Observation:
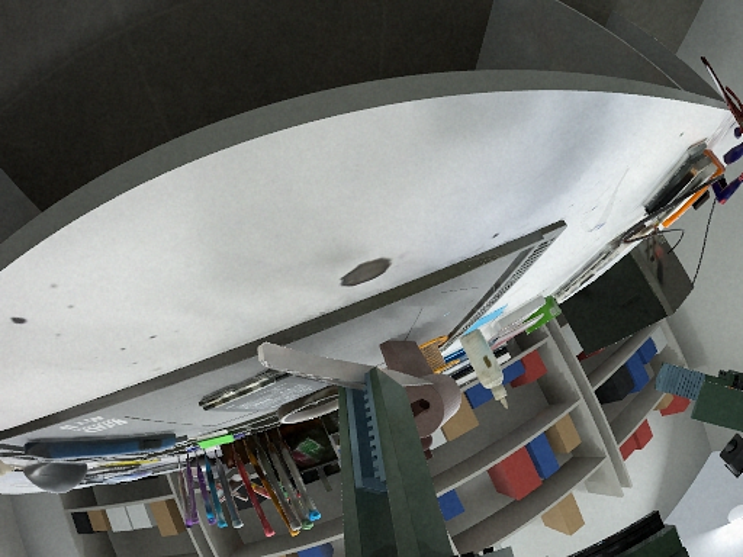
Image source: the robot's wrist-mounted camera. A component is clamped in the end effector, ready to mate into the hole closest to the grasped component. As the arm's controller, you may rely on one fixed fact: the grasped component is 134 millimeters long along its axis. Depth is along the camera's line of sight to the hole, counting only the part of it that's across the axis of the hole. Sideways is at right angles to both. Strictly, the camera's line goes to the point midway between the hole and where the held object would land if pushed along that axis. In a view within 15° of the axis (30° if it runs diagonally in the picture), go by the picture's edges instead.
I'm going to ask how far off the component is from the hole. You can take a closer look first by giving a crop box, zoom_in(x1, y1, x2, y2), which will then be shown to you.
zoom_in(350, 330, 500, 480)
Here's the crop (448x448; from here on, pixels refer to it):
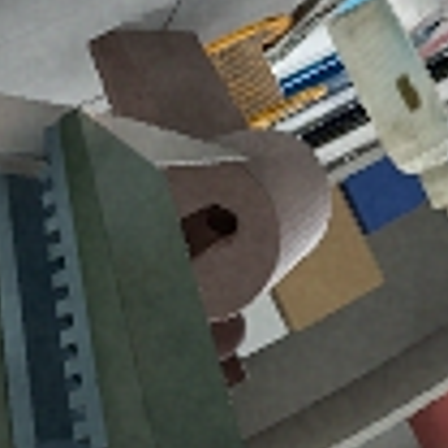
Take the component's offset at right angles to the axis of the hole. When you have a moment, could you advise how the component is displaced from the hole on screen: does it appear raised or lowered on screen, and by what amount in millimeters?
Raised, 11.4 mm
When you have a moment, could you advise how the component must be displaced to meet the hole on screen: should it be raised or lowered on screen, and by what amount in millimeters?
Lowered, 11.4 mm
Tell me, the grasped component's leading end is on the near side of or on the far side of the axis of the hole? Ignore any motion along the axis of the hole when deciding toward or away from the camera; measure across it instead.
near side
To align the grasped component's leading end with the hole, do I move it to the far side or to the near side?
far side
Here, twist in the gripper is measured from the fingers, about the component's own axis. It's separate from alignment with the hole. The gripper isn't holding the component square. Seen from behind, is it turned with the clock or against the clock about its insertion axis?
It's turned with the clock.
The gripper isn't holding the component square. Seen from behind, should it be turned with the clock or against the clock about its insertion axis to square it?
It should be turned against the clock.
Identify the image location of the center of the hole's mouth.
(192, 237)
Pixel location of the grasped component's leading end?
(207, 172)
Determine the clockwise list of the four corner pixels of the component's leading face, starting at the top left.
(167, 185), (247, 155), (248, 158), (168, 188)
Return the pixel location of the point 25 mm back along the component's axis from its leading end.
(165, 164)
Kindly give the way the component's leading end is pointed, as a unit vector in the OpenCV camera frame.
[0.45, 0.36, 0.81]
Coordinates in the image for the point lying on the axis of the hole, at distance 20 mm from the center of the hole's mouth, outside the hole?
(158, 256)
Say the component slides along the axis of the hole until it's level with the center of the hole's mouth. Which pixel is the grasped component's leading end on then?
(213, 169)
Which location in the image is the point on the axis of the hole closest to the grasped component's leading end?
(186, 241)
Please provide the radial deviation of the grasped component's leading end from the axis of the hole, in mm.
16.0
